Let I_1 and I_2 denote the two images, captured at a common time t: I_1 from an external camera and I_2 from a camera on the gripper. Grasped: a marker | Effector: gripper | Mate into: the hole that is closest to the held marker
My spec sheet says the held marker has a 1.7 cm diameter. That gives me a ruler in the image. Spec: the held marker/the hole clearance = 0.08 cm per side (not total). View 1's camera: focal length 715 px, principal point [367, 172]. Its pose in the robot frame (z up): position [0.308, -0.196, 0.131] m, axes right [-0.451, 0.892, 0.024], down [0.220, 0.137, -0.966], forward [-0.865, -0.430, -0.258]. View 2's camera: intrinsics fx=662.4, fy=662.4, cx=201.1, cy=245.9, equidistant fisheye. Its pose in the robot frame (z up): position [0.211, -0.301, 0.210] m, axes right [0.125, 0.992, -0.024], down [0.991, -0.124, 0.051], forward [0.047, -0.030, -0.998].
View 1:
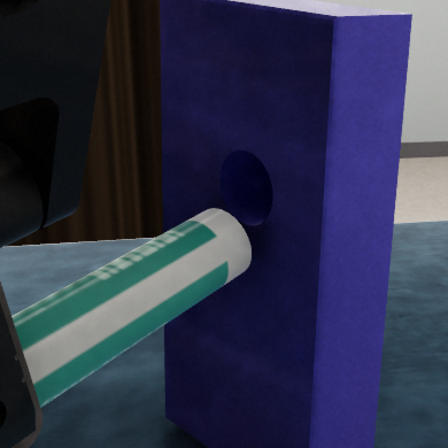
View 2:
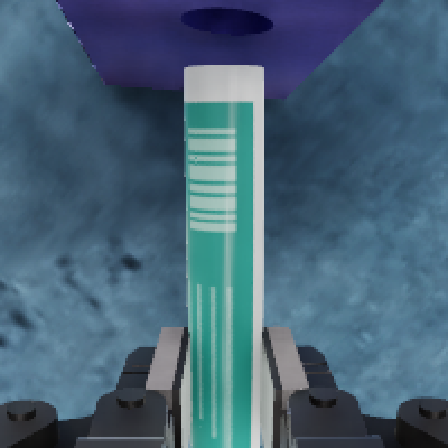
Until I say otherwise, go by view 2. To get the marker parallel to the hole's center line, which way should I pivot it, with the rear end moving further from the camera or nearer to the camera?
Nearer
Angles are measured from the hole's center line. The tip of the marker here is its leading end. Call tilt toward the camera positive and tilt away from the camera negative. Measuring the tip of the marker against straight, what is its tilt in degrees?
+9°
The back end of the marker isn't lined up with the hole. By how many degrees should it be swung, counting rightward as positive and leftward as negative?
-5°
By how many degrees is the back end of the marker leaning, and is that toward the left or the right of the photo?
5°, toward the right.
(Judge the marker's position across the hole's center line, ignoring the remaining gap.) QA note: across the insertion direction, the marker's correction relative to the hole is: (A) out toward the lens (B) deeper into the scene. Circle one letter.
A
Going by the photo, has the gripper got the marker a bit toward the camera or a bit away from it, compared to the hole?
A bit away from the camera, 12 mm.
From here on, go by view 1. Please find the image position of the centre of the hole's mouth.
[245, 188]
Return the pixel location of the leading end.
[225, 240]
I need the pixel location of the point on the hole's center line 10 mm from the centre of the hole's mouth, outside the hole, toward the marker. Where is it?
[212, 197]
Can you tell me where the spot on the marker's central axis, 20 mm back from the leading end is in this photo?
[159, 280]
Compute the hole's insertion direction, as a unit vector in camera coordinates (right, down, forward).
[0.62, -0.19, 0.76]
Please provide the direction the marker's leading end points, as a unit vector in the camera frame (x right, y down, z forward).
[0.55, -0.35, 0.76]
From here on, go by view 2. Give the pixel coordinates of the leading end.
[224, 67]
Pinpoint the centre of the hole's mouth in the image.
[226, 22]
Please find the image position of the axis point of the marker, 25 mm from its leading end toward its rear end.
[224, 183]
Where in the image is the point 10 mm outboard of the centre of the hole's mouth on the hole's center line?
[223, 70]
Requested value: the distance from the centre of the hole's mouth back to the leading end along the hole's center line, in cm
0.7 cm
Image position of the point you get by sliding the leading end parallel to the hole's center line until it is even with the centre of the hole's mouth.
[226, 37]
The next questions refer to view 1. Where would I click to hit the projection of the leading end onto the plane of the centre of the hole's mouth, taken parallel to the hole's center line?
[246, 233]
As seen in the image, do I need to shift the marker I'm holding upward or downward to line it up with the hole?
upward
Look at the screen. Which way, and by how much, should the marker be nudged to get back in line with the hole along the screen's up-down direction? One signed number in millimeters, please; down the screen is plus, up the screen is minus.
-11 mm
